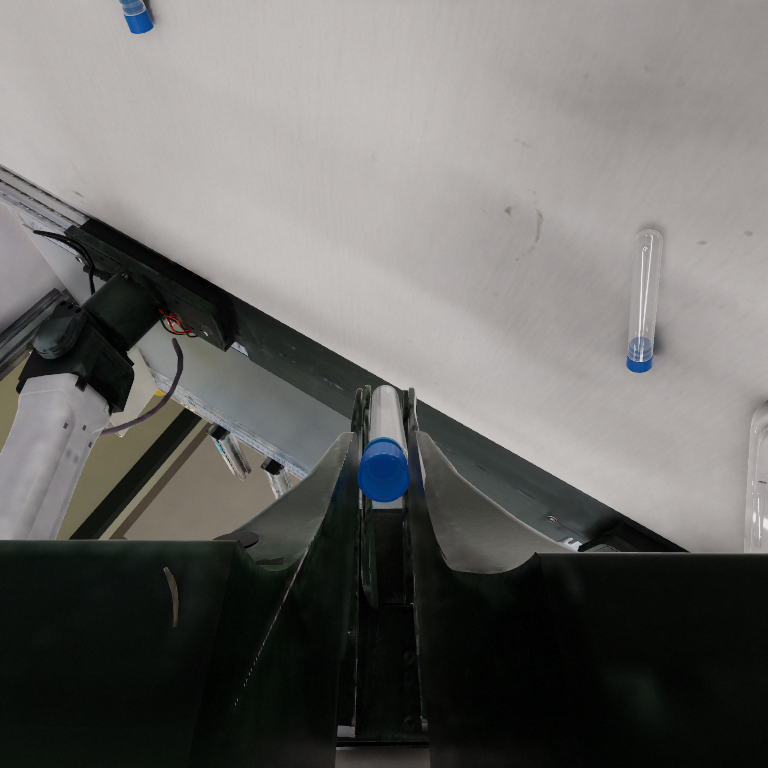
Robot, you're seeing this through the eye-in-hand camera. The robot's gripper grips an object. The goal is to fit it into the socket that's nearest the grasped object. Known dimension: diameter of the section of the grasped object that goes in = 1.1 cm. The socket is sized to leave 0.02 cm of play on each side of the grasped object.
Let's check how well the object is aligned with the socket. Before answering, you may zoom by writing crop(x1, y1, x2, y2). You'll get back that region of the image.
crop(330, 370, 450, 490)
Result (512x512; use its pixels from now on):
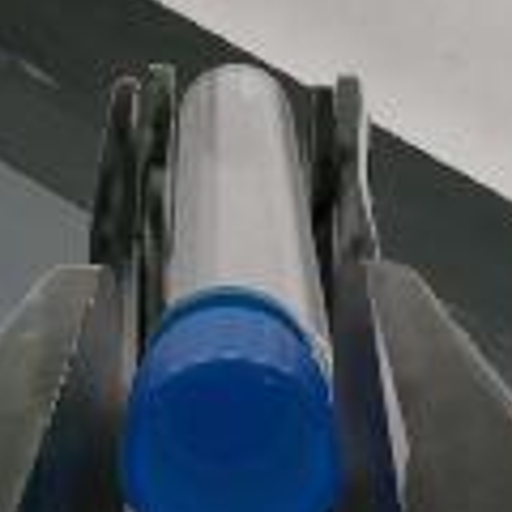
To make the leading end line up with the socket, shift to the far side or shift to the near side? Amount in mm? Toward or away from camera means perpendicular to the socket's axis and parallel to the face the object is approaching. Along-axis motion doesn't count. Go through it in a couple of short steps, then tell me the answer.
Leading end at (228, 358), socket at (251, 383)
Gap along the axis ≈ 11.5 mm
Pushed straight in, it lands at (226, 297)
Its miss has a component of 87.1 px to the near side
Scale that way ≈ 13.4 px/mm
Offset = 87.1 / 13.4 = 6.5 mm
So: 6.5 mm to the far side
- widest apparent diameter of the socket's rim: 161 px
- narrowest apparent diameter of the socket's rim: 150 px
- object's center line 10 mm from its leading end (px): (229, 418)
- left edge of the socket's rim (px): (170, 387)
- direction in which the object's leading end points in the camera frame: [-0.01, -0.24, 0.97]
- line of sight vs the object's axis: 21°
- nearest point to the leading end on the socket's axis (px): (255, 449)
